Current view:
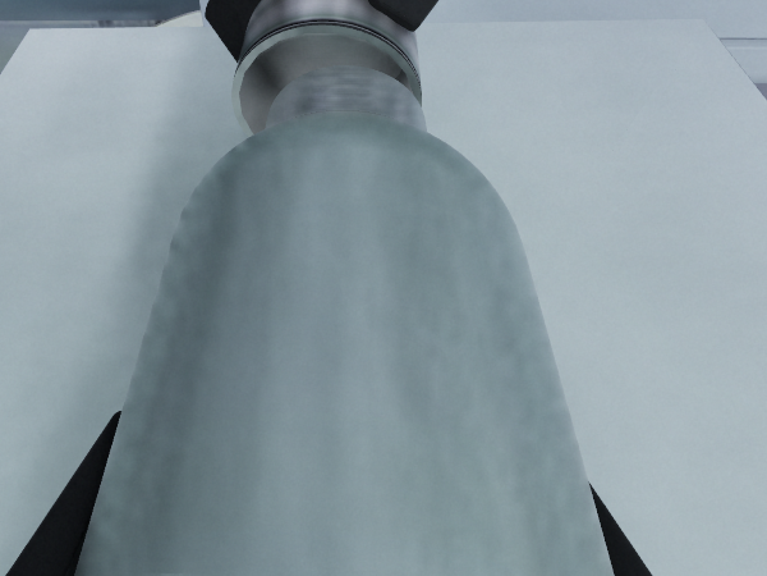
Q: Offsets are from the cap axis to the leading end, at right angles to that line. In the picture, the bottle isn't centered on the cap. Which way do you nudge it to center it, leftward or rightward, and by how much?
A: Leftward, 5.8 mm
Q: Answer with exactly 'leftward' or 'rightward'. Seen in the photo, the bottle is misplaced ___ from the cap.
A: rightward
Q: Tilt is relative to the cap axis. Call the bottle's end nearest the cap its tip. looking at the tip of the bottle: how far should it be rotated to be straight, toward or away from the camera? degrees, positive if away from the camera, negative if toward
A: -4°
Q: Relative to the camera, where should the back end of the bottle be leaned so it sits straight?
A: Away from the camera
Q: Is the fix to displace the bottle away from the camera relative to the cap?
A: No
